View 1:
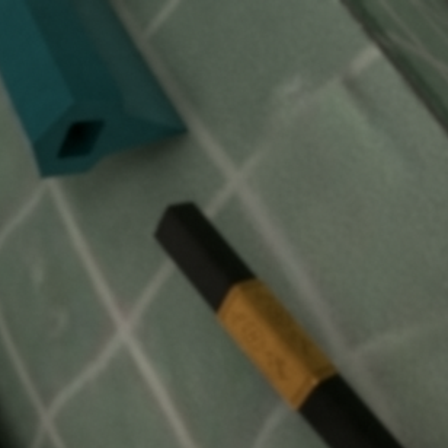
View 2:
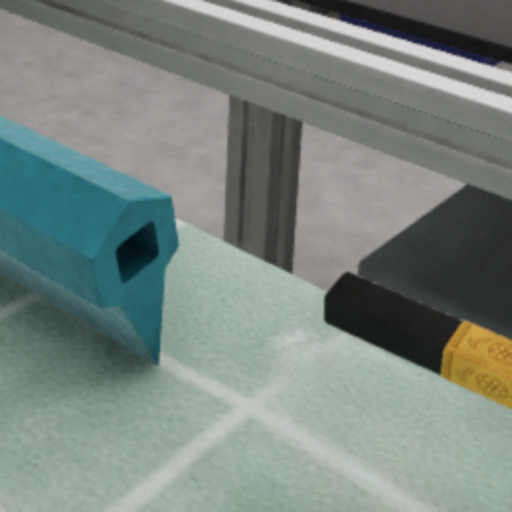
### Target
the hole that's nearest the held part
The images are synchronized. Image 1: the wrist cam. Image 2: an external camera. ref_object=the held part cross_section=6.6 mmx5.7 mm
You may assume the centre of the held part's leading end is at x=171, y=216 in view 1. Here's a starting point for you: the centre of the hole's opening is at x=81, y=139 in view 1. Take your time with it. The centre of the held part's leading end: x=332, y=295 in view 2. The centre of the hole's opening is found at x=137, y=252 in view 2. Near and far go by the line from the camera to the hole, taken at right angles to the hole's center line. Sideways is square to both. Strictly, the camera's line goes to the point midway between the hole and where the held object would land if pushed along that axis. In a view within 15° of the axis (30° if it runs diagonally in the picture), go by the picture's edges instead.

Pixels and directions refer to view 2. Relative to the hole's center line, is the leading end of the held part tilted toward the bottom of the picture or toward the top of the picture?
down

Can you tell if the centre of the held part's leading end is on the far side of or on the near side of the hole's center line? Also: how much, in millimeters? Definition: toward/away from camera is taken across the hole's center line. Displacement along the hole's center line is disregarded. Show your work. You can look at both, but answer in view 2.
View 2: leading end at x=332, y=295, hole at x=137, y=252
View 1: leading end at x=171, y=216, hole at x=81, y=139
Let g be the gap along the axis, d the offset away from view 2's camera, and s the offset downward in view 2
s ≈ -7.0 mm
In view 2 it looks 26.7 mm out along the axis: 0.81 g + 0.59 d + 0.02 s = 26.7
In view 1 it looks 6.0 mm across the axis (right is positive): 1.0 d - 0.04 s = 6.0
Solving: g = 29.0 mm, d = 5.7 mm
=> far side, 5.7 mm

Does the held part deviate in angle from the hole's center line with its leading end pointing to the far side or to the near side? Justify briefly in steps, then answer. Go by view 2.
If it were straight, the held part would be seen about 64° from end-on
It's seen about 70° from end-on
Its back end leans 70 - 64 = 6° to the far side, so its leading end points to the near side
=> near side
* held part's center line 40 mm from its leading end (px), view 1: x=336, y=412
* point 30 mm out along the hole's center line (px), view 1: x=149, y=262
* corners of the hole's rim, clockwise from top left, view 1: x=71, y=121, x=107, y=119, x=90, y=155, x=54, y=159
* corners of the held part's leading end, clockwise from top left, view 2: x=344, y=267, x=343, y=295, x=320, y=323, x=321, y=294
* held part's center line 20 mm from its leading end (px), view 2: x=467, y=354
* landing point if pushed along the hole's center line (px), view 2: x=178, y=220
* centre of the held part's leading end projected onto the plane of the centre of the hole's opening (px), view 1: x=101, y=96

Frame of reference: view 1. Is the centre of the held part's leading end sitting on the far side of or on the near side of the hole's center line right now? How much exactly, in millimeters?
near side, 6.6 mm

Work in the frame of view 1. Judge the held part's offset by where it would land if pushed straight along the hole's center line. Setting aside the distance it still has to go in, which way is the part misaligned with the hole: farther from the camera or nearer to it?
Nearer
